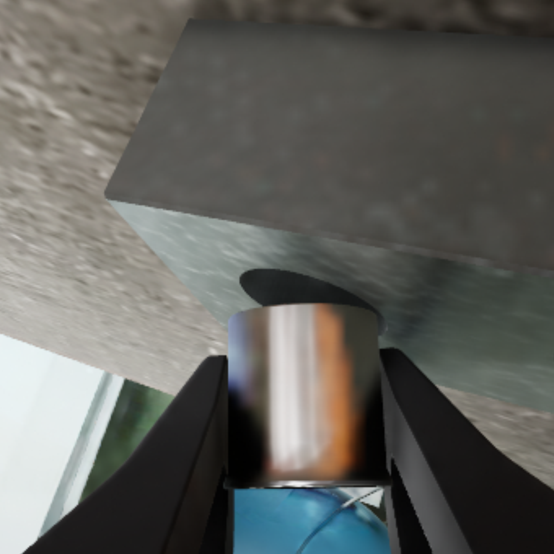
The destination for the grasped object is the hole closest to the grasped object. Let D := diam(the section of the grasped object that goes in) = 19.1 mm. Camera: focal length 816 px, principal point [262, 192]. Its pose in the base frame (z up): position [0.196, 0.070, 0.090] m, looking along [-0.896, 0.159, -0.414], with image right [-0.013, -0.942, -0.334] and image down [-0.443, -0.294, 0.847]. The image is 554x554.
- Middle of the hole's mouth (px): [312, 305]
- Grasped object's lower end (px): [302, 319]
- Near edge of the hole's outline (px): [320, 279]
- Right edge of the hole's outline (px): [386, 331]
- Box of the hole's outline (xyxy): [239, 268, 387, 338]
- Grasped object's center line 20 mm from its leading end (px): [307, 484]
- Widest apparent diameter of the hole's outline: 156 px
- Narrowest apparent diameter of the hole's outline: 49 px
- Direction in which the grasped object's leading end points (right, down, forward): [-0.02, -0.94, 0.35]
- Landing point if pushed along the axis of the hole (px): [311, 292]

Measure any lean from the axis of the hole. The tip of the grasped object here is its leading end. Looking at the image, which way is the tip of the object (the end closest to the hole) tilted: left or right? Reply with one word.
left

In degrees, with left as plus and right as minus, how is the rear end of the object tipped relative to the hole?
-21°

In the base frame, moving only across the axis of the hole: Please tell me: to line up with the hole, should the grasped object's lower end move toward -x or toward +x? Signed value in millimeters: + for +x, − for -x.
-4.8

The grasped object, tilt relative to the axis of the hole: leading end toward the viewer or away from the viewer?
Toward

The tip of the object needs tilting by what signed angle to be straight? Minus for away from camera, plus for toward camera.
-5°

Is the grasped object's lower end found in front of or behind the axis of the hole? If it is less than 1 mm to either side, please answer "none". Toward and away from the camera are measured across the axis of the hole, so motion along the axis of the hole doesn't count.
In front

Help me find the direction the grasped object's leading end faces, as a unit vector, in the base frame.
[0.10, 0.35, -0.93]

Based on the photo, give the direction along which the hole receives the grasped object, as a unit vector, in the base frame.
[0.00, 0.00, -1.00]

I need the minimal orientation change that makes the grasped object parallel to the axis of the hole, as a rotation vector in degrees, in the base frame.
[-20, 6, 0]
